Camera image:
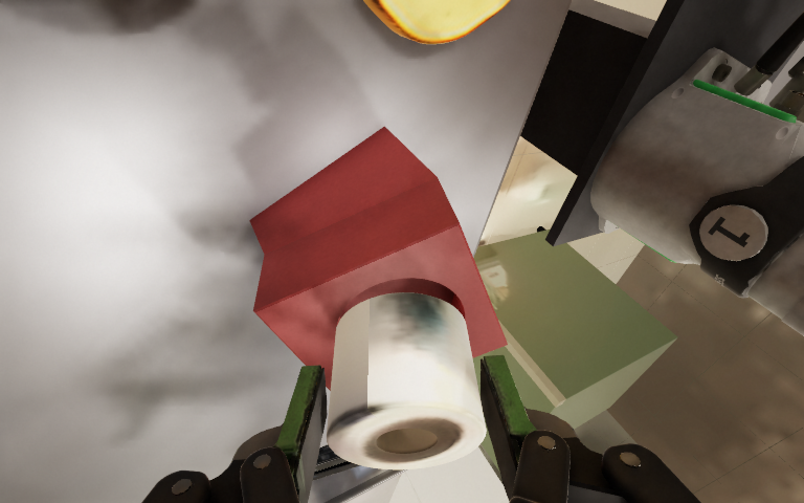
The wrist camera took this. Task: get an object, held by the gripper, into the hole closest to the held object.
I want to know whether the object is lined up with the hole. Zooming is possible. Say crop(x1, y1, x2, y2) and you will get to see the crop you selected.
crop(300, 210, 580, 490)
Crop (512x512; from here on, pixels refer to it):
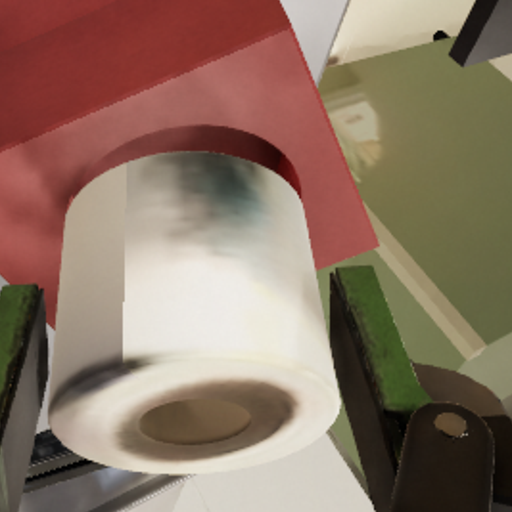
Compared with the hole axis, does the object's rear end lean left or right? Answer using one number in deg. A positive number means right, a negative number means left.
-7
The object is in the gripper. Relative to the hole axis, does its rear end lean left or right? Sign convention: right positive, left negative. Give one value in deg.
-7
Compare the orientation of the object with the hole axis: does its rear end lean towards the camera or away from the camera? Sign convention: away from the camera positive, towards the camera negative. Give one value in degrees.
6
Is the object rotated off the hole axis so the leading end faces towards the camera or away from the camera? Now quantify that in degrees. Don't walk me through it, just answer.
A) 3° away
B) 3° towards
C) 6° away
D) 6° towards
D
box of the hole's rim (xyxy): [66, 125, 301, 292]
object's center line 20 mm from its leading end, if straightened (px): (198, 293)
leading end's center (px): (185, 226)
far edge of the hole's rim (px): (200, 288)
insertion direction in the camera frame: [-0.15, -0.59, 0.79]
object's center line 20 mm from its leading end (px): (188, 300)
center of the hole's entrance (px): (185, 216)
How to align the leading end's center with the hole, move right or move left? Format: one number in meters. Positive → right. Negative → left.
0.001
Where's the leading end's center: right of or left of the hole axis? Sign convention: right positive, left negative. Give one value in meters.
-0.001
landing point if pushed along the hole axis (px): (180, 200)
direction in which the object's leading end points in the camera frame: [-0.04, -0.69, 0.73]
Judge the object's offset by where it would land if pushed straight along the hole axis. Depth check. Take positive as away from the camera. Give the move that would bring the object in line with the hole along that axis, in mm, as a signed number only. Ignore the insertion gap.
+6
